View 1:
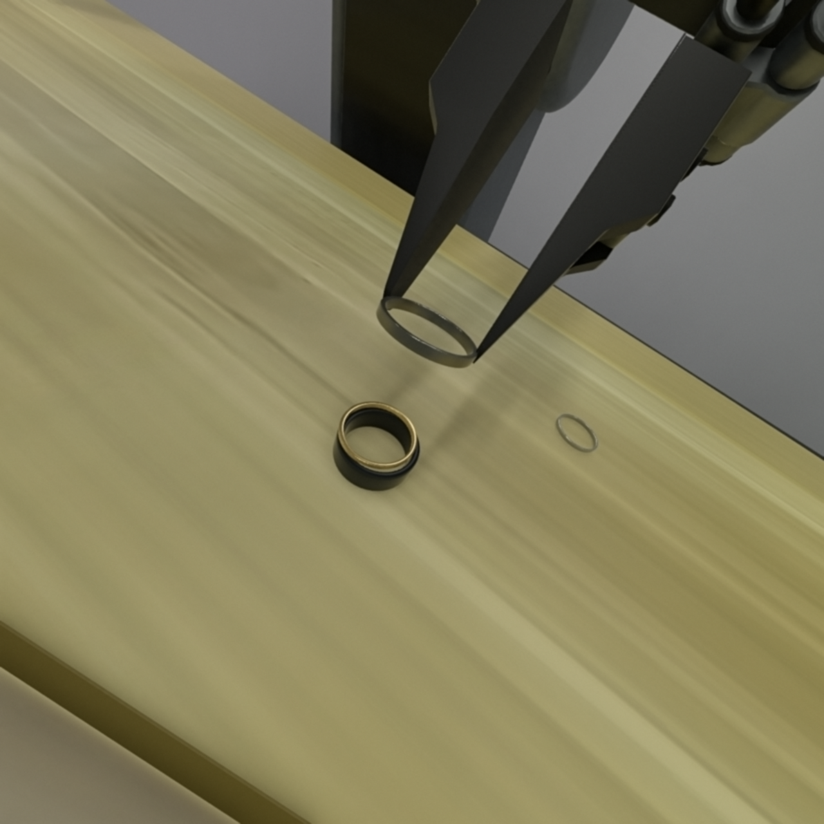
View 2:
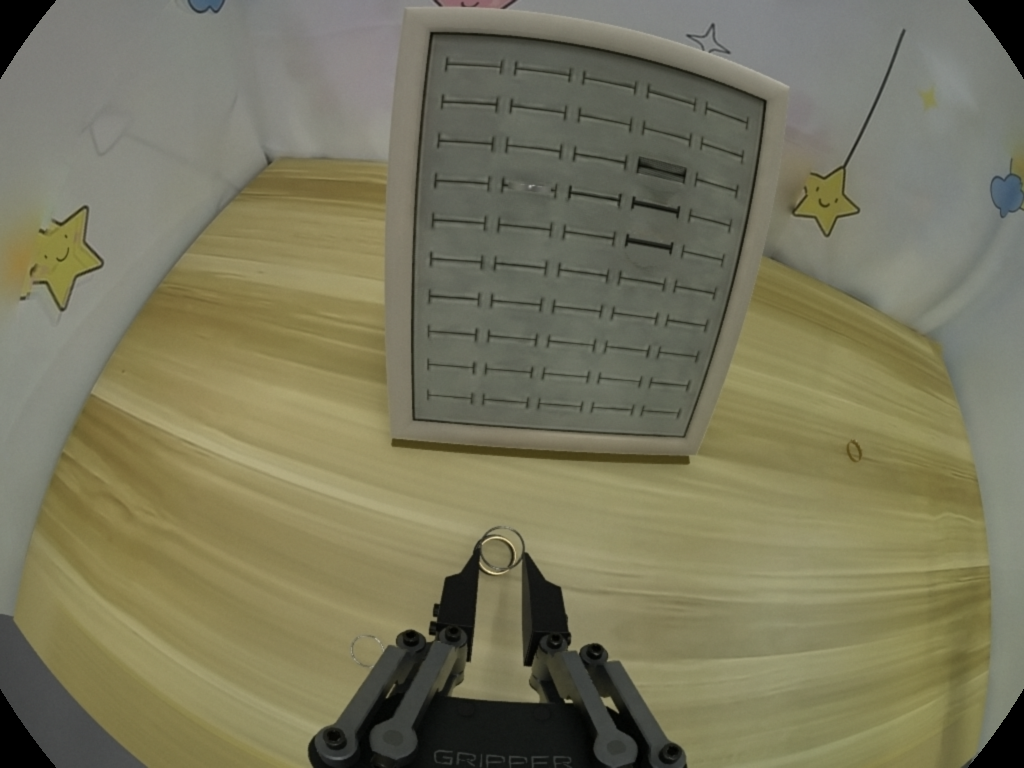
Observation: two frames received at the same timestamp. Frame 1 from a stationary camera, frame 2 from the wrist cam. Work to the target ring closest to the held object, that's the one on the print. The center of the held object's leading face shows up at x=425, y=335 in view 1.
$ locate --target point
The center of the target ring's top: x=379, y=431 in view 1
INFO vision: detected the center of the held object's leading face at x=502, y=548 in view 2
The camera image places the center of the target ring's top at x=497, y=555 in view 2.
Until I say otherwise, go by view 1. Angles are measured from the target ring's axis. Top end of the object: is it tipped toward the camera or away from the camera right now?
away
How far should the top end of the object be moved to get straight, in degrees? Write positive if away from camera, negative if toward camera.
-13°
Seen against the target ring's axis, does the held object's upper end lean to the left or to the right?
right
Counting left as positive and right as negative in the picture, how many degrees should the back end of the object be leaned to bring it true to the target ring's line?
4°
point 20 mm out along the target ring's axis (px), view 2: x=500, y=550
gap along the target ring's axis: 0.032 m
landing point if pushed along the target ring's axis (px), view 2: x=496, y=555
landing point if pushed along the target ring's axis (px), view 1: x=381, y=430
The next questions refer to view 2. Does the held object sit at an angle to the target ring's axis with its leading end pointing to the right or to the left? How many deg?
right, 2°
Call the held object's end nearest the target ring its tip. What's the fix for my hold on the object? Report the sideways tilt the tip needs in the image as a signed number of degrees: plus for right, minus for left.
-2°
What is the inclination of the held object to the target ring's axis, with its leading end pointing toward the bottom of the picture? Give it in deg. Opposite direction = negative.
-13
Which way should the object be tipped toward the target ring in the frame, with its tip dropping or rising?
dropping
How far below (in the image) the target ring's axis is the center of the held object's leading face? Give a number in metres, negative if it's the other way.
0.000
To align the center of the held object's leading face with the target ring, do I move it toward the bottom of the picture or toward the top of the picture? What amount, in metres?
0.000 m
